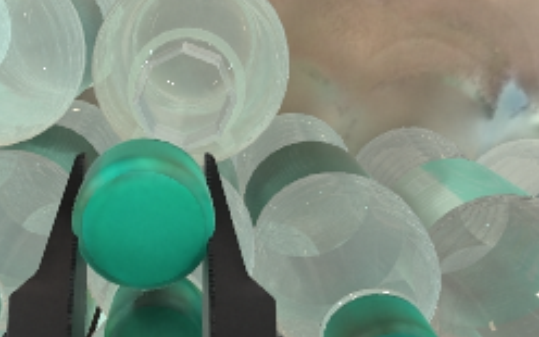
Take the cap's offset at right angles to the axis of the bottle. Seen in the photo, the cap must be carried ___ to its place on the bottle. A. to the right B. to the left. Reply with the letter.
A

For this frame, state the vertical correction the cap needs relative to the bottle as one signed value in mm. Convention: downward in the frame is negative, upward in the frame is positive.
+21 mm

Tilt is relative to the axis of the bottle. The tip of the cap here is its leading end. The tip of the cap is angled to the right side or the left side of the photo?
It is angled to the left side.

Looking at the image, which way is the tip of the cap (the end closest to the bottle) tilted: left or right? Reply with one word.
left
